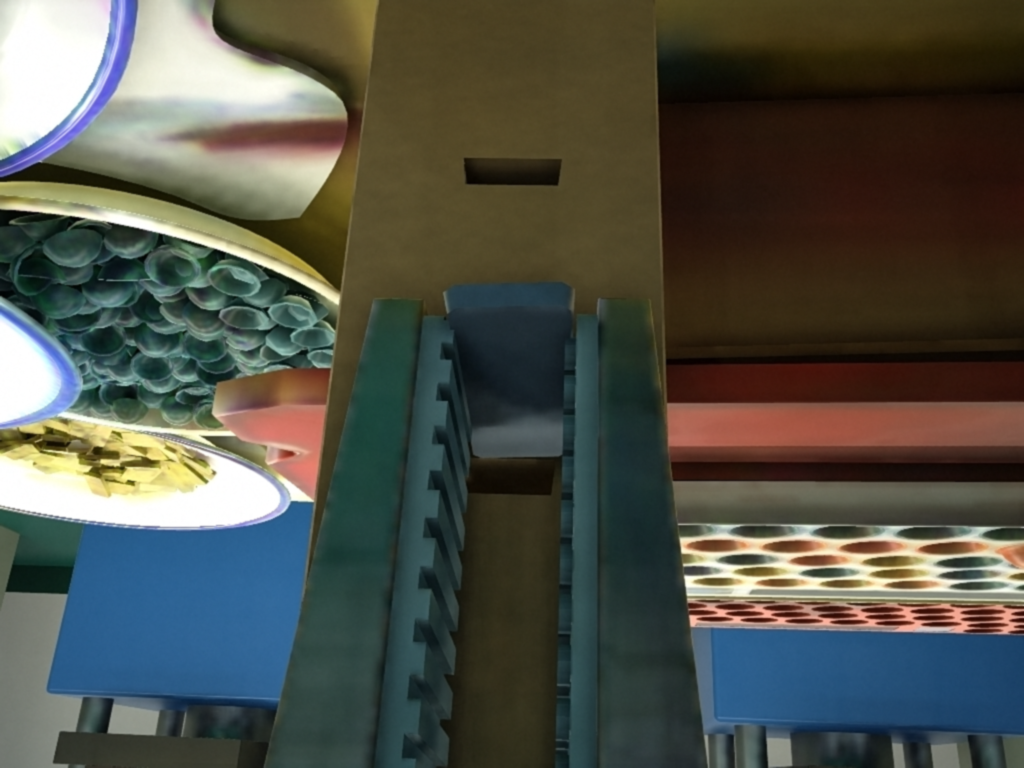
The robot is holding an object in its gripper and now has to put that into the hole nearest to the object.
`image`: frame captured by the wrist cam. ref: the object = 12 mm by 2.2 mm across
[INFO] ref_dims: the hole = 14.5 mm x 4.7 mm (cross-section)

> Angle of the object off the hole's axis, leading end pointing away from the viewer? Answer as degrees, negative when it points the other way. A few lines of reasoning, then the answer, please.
Leading end at (519, 450)
30 mm back along its center line: (510, 319)
If it were straight, that would be at (512, 344)
The difference has a component of 25.1 px away from the viewer
At about 9.65 px/mm, that's 25.1 / 9.65 = 2.6 mm
Its back end leans asin(2.6 / 30) = 5° that way, so its leading end points toward the viewer
So: -5
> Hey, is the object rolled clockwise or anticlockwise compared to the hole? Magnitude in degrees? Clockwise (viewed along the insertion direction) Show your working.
Across its leading end, its midline runs from (471, 451) to (568, 449)
Matched to the hole, that would run from (471, 449) to (568, 451)
So it's rolled about 3° anticlockwise
So: Anticlockwise, 3°
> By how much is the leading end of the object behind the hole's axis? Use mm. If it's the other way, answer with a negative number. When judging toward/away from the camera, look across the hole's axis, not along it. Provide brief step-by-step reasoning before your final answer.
Leading end at (519, 450), hole at (498, 476)
Gap along the axis ≈ 4.7 mm
Pushed straight in, it lands at (520, 462)
Its miss has a component of 11.0 px away from the viewer
Scale that way ≈ 7.55 px/mm
Offset = 11.0 / 7.55 = 1.5 mm
So: 1.5
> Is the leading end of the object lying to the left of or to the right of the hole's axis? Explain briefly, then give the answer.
Leading end at (519, 450), hole at (498, 476)
Gap along the axis ≈ 4.7 mm
Pushed straight in, it lands at (520, 462)
Its miss has a component of 24.2 px to the right
Scale that way ≈ 7.9 px/mm
Offset = 24.2 / 7.9 = 3.1 mm
So: Right
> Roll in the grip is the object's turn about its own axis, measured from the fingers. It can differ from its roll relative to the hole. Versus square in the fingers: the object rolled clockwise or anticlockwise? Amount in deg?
Anticlockwise, 3°
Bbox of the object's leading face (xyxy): [471, 441, 567, 459]
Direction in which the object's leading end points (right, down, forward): [0.04, 0.47, 0.88]
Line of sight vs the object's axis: 24°
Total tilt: 5°
